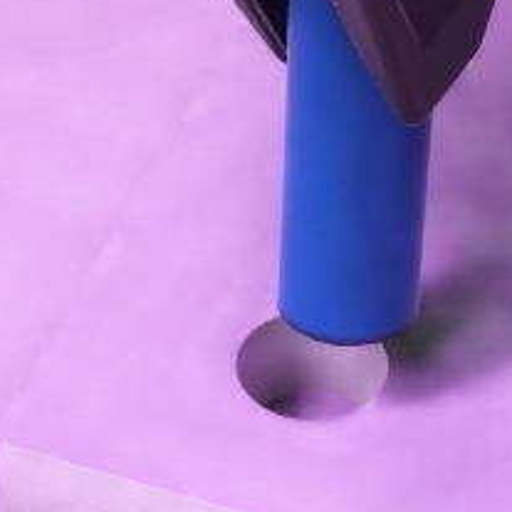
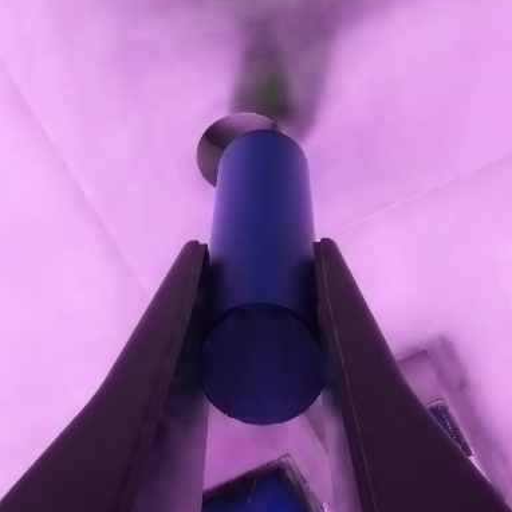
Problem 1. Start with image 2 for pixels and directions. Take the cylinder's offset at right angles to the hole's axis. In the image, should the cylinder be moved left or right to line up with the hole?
Left
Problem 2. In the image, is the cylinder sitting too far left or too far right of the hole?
Right
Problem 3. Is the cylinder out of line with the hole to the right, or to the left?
right
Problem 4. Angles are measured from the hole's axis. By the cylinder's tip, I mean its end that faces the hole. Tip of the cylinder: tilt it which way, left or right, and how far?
5° to the left
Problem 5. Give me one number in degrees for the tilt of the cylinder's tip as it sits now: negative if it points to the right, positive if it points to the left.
-5°
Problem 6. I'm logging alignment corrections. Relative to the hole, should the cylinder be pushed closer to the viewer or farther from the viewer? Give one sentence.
It should be pushed farther from the viewer.
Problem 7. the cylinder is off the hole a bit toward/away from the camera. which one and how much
toward, 2.3 mm
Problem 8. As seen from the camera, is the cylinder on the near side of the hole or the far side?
near
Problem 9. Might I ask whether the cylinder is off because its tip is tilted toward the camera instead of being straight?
No
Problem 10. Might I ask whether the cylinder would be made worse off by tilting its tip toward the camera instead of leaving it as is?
No
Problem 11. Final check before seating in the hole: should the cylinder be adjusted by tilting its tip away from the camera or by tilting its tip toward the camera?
It should be adjusted by tilting its tip 10° toward the camera.
